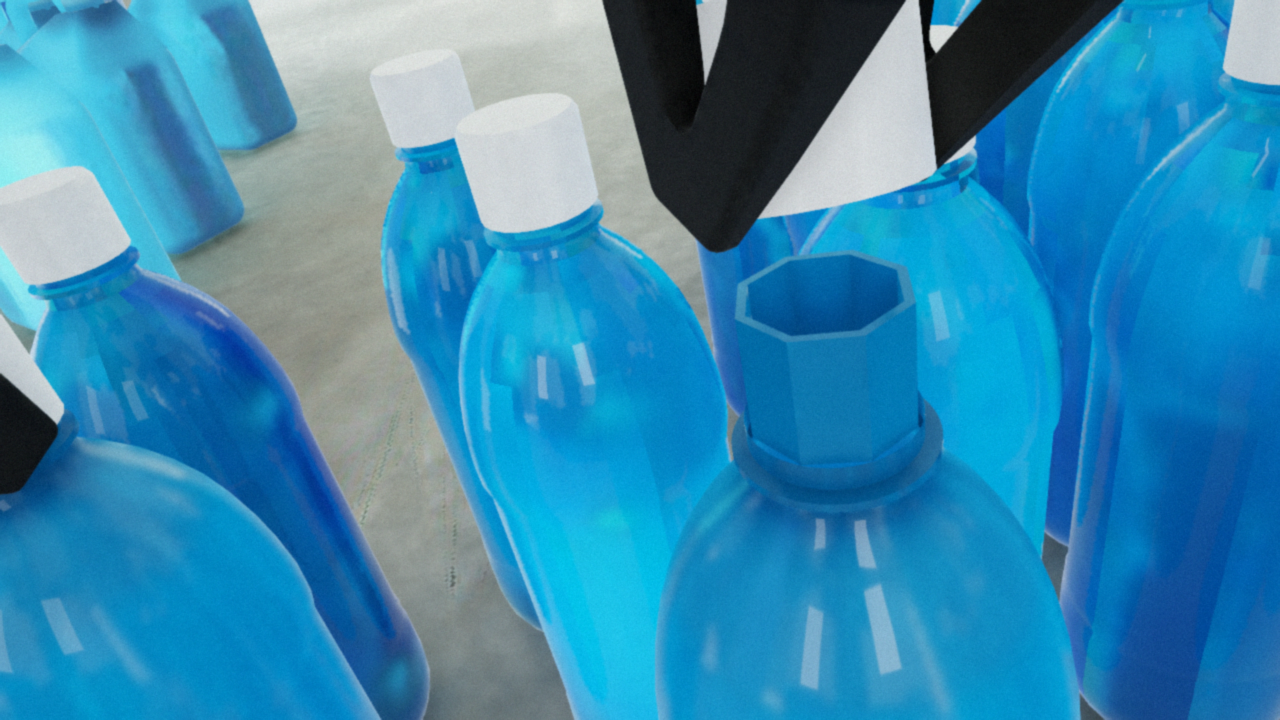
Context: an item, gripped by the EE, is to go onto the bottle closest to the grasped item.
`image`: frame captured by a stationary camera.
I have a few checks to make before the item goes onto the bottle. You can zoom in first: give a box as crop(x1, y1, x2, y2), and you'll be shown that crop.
crop(580, 50, 970, 440)
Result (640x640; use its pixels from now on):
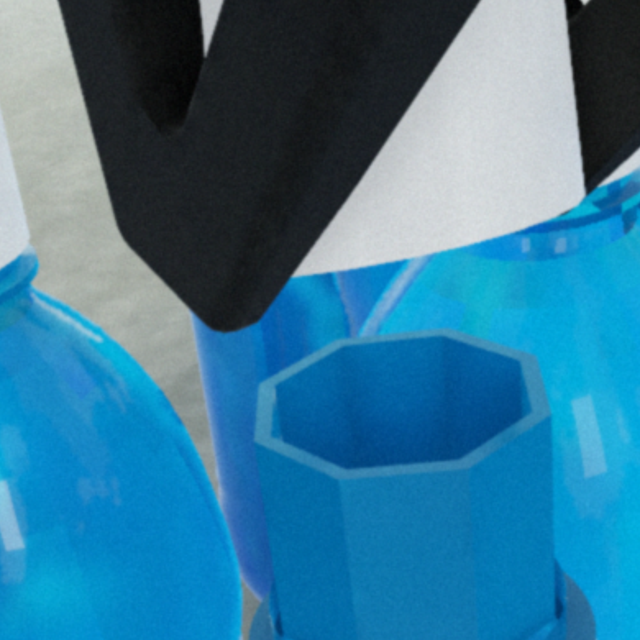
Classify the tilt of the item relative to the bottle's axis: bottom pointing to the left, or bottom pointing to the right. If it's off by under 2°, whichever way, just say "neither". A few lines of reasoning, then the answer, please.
Bottom at [377, 230]
10 mm back along its center line: [357, 99]
If it were straight, that would be at [366, 104]
The difference has a component of 8.6 px to the left
At about 13.63 px/mm, that's 8.6 / 13.63 = 0.6 mm
Its top leans asin(0.6 / 10) = 3° that way, so its bottom points to the right
Answer: Right
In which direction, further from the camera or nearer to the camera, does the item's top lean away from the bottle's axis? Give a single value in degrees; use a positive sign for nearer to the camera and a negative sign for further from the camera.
-15
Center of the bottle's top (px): [397, 398]
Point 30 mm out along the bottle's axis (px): [366, 39]
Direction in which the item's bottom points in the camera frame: [0.21, 0.93, 0.30]
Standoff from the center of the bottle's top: 15.3 mm
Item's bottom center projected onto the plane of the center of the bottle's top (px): [392, 399]
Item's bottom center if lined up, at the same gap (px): [382, 228]
